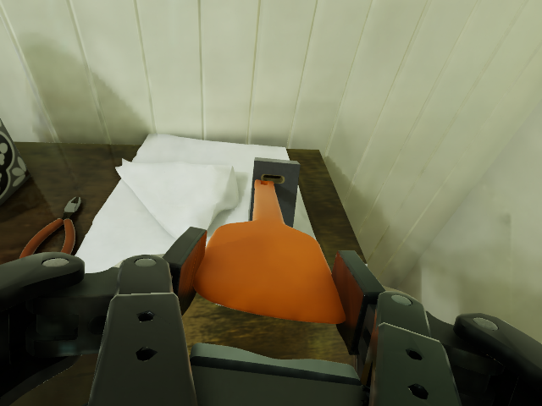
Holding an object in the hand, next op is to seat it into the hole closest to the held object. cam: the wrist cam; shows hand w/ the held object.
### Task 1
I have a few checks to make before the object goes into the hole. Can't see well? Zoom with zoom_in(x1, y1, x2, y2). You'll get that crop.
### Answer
zoom_in(210, 140, 310, 240)
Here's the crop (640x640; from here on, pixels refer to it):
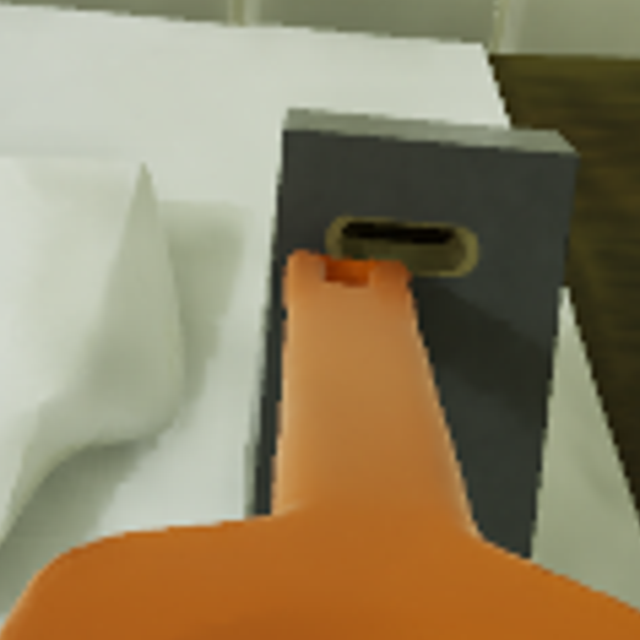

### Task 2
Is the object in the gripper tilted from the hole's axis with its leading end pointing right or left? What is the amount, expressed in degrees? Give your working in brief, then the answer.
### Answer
Leading end at [347, 272]
50 mm back along its center line: [351, 327]
If it were straight, that would be at [350, 331]
The difference has a component of 0.5 px right
At about 6.4 px/mm, that's 0.5 / 6.4 = 0.1 mm
Its rear end leans asin(0.1 / 50) = 0° that way
Answer: 0°

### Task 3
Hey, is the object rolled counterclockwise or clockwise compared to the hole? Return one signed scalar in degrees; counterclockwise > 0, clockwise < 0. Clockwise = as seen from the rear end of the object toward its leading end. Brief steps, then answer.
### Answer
Across its leading end, its midline runs from [288, 266] to [406, 278]
Matched to the hole, that would run from [288, 267] to [406, 277]
So it's rolled about 1° clockwise
Answer: -1

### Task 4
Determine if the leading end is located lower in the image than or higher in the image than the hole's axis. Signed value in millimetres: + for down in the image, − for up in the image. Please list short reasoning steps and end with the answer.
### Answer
Leading end at [347, 272], hole at [402, 247]
Gap along the axis ≈ 1.6 mm
Pushed straight in, it lands at [347, 270]
Its miss has a component of 23.4 px down in the image
Scale that way ≈ 5.43 px/mm
Offset = 23.4 / 5.43 = 4.3 mm
Answer: 4.3

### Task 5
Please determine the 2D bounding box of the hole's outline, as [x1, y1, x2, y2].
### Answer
[338, 221, 466, 271]

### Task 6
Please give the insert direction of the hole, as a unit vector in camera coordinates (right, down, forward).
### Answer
[-0.03, -0.25, 0.97]

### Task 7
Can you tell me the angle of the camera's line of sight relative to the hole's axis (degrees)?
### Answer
10°

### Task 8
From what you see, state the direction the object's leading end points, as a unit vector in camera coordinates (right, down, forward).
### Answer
[-0.03, -0.24, 0.97]

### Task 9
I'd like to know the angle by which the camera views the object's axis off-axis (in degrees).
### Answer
10°

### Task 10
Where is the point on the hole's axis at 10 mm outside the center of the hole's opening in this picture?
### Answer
[404, 256]
